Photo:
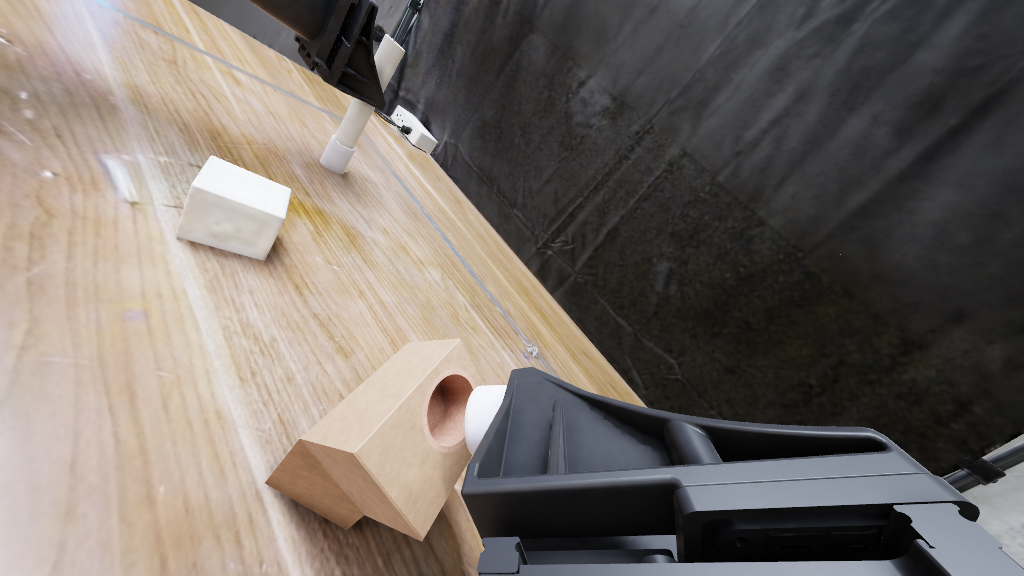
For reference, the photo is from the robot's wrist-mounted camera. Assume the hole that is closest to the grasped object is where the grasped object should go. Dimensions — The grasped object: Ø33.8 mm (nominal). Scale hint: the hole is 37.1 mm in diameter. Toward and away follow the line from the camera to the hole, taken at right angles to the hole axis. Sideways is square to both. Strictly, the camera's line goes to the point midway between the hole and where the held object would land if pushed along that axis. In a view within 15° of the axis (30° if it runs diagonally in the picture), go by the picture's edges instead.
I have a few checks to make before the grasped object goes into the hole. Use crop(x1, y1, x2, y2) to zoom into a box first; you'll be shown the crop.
crop(370, 340, 550, 520)
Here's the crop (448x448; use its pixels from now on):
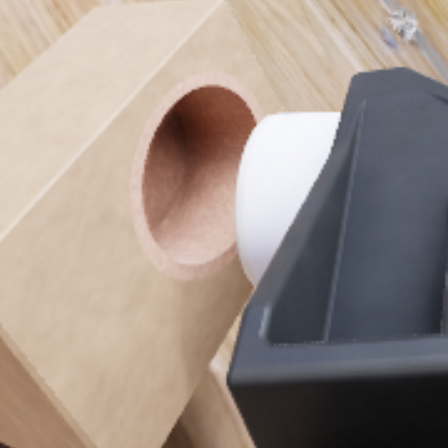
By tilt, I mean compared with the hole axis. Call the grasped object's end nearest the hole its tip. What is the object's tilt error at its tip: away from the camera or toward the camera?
The tip is off by 15° toward the camera.
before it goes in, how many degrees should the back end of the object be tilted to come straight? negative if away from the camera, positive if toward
+15°
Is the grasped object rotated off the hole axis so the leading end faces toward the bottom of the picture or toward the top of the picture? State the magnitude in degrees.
down, 5°
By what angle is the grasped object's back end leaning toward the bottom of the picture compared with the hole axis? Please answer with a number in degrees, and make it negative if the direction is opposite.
-5
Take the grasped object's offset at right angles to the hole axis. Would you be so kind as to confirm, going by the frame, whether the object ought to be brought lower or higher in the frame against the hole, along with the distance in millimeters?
Higher, 4.1 mm
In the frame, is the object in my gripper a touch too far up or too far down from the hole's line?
down
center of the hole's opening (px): (207, 171)
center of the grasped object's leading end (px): (270, 199)
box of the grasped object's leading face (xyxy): [232, 114, 302, 290]
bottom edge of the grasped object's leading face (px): (265, 291)
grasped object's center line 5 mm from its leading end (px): (292, 199)
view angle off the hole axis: 46°
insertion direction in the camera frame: [-0.83, 0.15, 0.54]
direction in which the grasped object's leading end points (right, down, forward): [-0.94, 0.12, 0.31]
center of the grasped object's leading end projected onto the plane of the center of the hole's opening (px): (205, 191)
